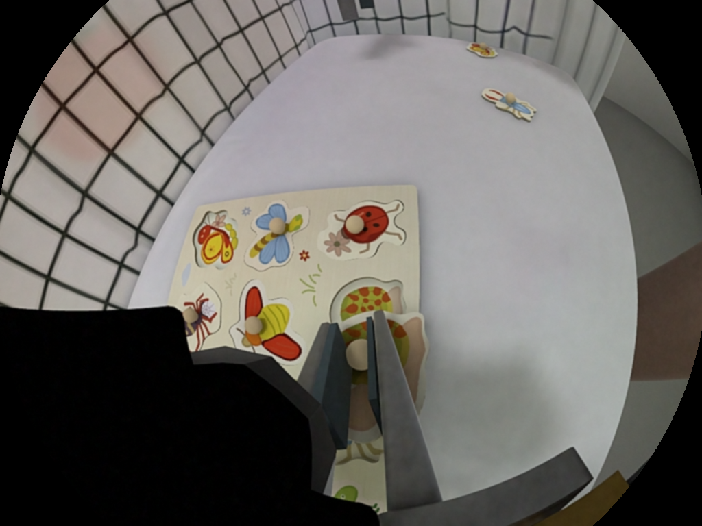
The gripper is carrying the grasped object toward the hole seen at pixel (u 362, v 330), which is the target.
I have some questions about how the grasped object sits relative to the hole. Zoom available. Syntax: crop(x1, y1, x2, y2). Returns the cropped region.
crop(240, 216, 550, 526)
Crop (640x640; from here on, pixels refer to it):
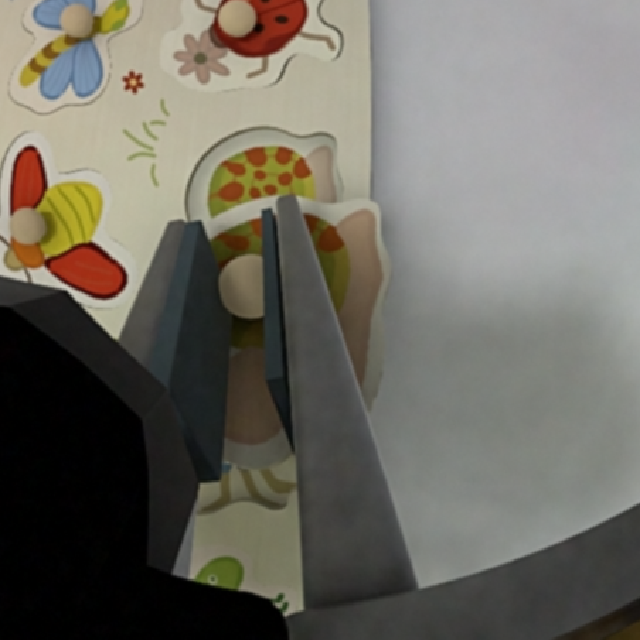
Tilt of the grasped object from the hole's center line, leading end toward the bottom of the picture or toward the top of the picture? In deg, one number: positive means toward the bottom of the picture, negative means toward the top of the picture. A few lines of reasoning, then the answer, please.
Leading end at (258, 338)
10 mm back along its center line: (247, 318)
If it were straight, that would be at (250, 343)
The difference has a component of 24.8 px toward the top of the picture
At about 5.27 px/mm, that's 24.8 / 5.27 = 4.7 mm
Its rear end leans asin(4.7 / 10) = 28° that way, so its leading end points toward the bottom of the picture
=> 28
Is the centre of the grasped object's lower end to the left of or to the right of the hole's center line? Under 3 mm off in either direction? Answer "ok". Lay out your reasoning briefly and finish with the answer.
Leading end at (258, 338), hole at (253, 235)
Gap along the axis ≈ 48.0 mm
Pushed straight in, it lands at (282, 321)
Its miss has a component of 28.1 px to the right
Scale that way ≈ 3.37 px/mm
Offset = 28.1 / 3.37 = 8.3 mm
=> Right
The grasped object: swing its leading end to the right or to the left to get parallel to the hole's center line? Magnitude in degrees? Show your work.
Leading end at (258, 338)
10 mm back along its center line: (247, 318)
If it were straight, that would be at (250, 343)
The difference has a component of 4.5 px to the left
At about 5.42 px/mm, that's 4.5 / 5.42 = 0.8 mm
Its rear end leans asin(0.8 / 10) = 5° that way, so its leading end points to the right
=> Left, 5°
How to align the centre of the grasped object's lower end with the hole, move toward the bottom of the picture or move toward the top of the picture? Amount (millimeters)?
Up, 25.9 mm
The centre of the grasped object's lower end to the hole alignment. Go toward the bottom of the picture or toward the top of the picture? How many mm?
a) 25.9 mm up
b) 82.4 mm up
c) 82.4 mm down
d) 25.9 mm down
a
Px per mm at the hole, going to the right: 3.3
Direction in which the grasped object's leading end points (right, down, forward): [0.26, 0.74, 0.62]
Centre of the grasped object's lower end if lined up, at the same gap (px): (218, 214)
